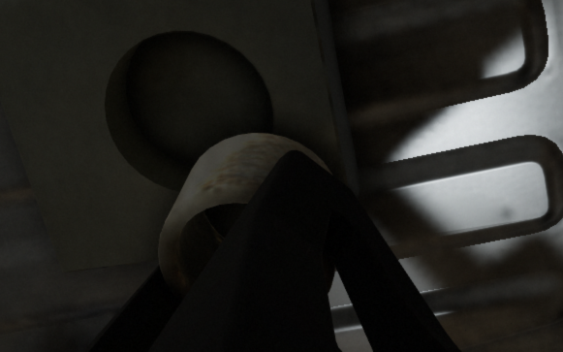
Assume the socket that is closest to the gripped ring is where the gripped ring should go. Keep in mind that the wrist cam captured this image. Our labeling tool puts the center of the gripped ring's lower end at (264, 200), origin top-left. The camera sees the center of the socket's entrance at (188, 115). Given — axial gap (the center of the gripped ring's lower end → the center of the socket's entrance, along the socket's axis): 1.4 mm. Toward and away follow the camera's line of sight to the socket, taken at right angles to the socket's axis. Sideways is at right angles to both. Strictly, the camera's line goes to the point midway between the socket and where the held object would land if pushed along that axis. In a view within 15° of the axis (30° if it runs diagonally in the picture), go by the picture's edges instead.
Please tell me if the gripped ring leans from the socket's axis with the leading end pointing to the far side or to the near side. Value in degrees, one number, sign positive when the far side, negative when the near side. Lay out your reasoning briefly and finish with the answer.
Leading end at (264, 200)
10 mm back along its center line: (255, 230)
If it were straight, that would be at (256, 225)
The difference has a component of 5.1 px to the far side
At about 5.01 px/mm, that's 5.1 / 5.01 = 1.0 mm
Its rear end leans asin(1.0 / 10) = 6° that way, so its leading end points to the near side
Answer: -6
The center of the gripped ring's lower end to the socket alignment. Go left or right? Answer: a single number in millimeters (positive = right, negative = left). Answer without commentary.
-19.5
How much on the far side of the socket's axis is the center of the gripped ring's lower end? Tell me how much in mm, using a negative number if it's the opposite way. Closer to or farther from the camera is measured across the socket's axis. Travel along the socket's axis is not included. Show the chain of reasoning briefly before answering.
Leading end at (264, 200), socket at (188, 115)
Gap along the axis ≈ 1.4 mm
Pushed straight in, it lands at (265, 197)
Its miss has a component of 40.1 px to the far side
Scale that way ≈ 4.86 px/mm
Offset = 40.1 / 4.86 = 8.3 mm
Answer: +8.3
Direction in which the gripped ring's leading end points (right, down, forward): [0.11, -0.47, 0.88]
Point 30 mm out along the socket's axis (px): (139, 183)
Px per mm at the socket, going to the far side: 5.0
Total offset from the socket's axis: 21.2 mm
